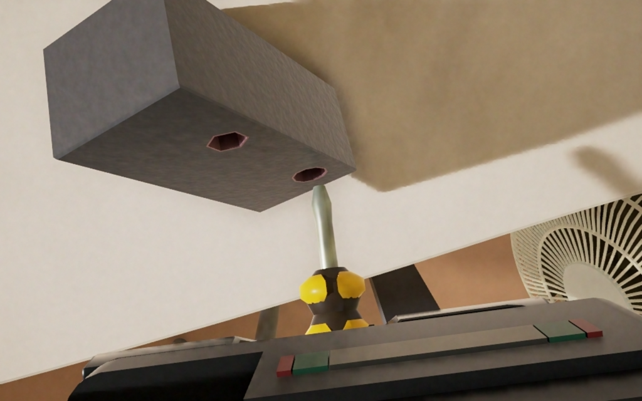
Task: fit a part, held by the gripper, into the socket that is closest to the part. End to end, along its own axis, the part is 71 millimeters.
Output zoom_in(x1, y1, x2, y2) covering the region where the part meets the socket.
zoom_in(250, 140, 430, 320)
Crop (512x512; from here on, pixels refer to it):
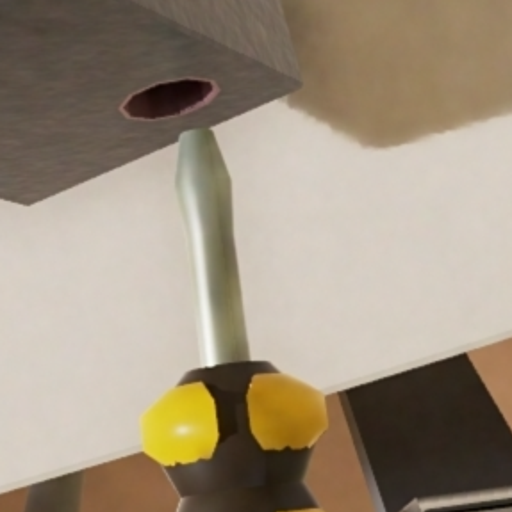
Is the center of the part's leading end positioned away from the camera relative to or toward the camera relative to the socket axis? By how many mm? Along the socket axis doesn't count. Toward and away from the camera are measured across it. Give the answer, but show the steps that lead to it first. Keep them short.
Leading end at (196, 133), socket at (169, 99)
Gap along the axis ≈ 3.8 mm
Pushed straight in, it lands at (187, 96)
Its miss has a component of 1.0 px away from the camera
Scale that way ≈ 3.83 px/mm
Offset = 1.0 / 3.83 = 0.3 mm
Final answer: 0.3 mm away
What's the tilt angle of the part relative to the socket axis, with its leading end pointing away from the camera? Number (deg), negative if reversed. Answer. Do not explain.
-5
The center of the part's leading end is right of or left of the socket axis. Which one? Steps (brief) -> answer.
Leading end at (196, 133), socket at (169, 99)
Gap along the axis ≈ 3.8 mm
Pushed straight in, it lands at (187, 96)
Its miss has a component of 18.0 px right
Scale that way ≈ 10.64 px/mm
Offset = 18.0 / 10.64 = 1.7 mm
Final answer: Right
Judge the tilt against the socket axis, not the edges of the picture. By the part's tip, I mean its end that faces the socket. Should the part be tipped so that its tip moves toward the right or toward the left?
Its tip should move toward the left.
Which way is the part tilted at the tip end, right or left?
Right
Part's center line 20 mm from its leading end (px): (224, 344)
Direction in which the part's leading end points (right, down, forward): [-0.13, -0.97, 0.22]
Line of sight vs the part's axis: 76°
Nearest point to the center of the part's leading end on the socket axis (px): (178, 136)
